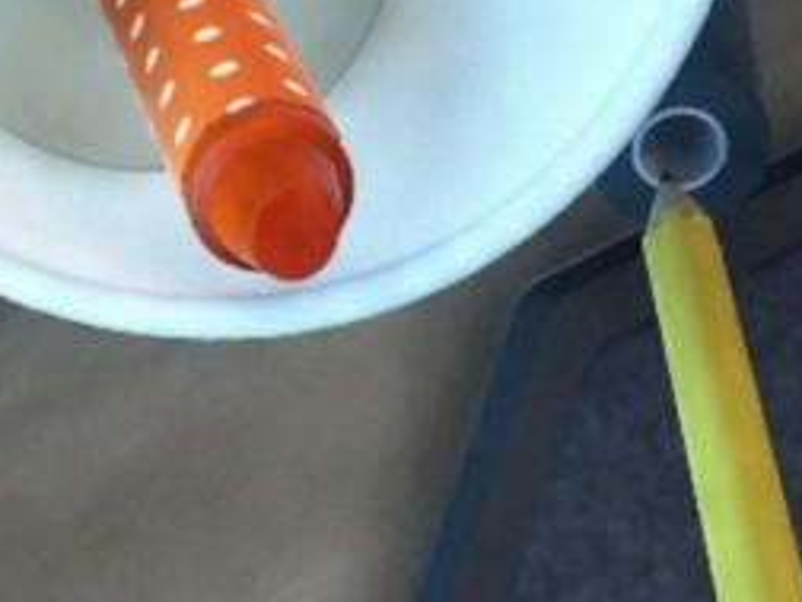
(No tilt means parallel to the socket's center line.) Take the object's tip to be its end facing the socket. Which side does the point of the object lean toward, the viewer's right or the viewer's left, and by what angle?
The viewer's left, 3°
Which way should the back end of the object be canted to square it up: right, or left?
It should be canted left.
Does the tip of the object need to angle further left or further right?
Further right
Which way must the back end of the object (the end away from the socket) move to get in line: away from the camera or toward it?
Away from the camera
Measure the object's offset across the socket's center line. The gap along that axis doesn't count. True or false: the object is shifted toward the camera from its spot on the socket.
False
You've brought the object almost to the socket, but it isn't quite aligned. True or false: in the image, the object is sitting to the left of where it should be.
True
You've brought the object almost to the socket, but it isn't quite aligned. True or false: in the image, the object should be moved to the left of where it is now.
False
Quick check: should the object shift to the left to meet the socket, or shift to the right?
It should shift to the right.
